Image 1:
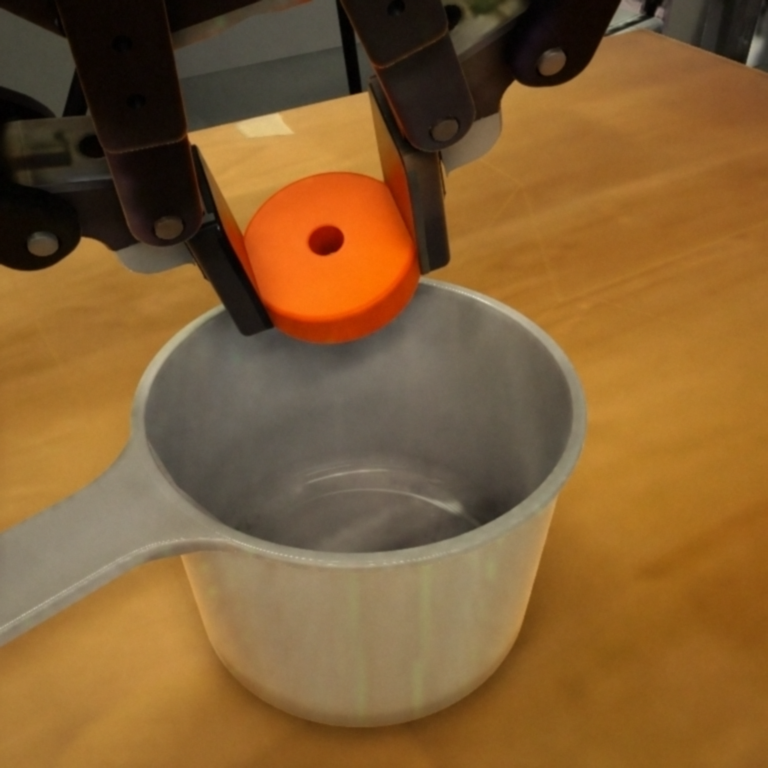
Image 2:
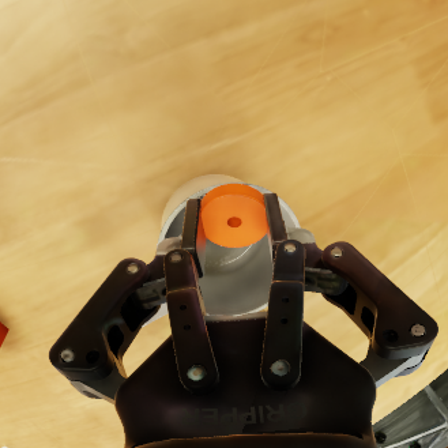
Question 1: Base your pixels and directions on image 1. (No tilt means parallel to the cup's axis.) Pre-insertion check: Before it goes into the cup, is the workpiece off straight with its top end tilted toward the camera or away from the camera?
Its top end is tilted 24.7° toward the camera.
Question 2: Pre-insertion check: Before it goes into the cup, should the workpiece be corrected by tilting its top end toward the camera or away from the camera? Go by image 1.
Its top end should be tilted 24.7° away from the camera.
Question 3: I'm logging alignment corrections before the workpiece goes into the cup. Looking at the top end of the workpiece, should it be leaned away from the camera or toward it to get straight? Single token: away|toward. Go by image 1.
away
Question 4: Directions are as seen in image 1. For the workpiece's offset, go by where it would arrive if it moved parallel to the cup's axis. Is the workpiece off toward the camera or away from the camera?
away from the camera
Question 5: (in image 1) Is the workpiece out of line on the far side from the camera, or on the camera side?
On the far side from the camera, 29.8 mm.
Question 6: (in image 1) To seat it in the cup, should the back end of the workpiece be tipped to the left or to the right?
right
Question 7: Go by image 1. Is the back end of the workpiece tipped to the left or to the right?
left
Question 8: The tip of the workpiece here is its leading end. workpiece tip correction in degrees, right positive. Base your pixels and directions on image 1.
-9.3
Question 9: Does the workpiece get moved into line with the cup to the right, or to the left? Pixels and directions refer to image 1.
right
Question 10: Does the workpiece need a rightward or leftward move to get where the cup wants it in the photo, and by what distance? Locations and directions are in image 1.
Rightward, 3.9 mm
